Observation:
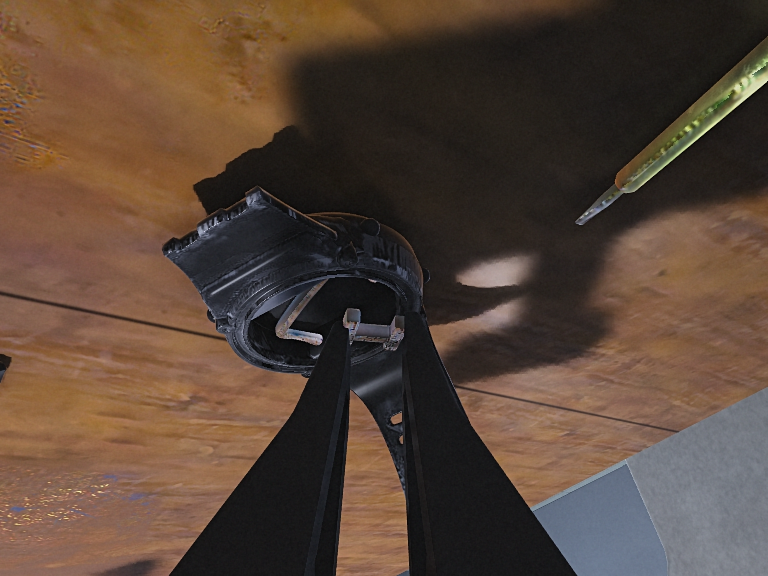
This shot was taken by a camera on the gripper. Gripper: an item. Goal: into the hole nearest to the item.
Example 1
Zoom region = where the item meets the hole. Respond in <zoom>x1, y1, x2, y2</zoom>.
<zoom>210, 90, 610, 490</zoom>
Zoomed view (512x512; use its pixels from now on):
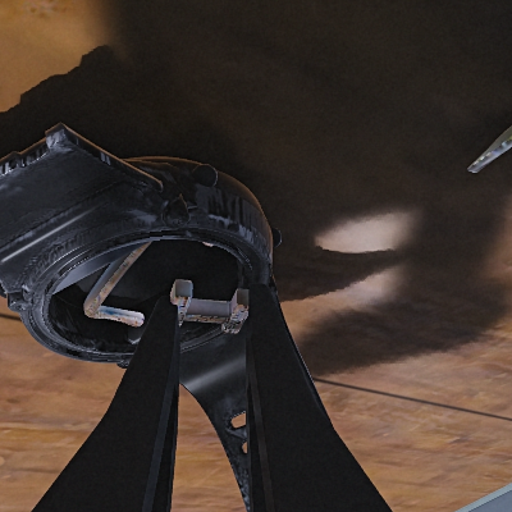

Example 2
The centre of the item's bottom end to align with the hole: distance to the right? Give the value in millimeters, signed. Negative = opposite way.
-10.2

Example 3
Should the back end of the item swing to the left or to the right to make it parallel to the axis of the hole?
Right

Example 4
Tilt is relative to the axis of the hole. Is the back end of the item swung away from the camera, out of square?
Yes

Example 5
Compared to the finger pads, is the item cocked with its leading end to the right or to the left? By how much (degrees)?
0°

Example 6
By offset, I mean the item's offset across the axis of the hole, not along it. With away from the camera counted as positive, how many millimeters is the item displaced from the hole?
-0.9 mm

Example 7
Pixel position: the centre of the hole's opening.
[149, 300]

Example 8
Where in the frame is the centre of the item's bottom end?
[208, 298]

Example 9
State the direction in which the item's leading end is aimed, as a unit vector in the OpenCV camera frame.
[0.01, -0.87, 0.49]

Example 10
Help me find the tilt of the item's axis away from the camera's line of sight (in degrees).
64

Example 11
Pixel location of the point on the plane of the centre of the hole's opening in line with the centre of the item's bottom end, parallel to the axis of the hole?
[204, 284]
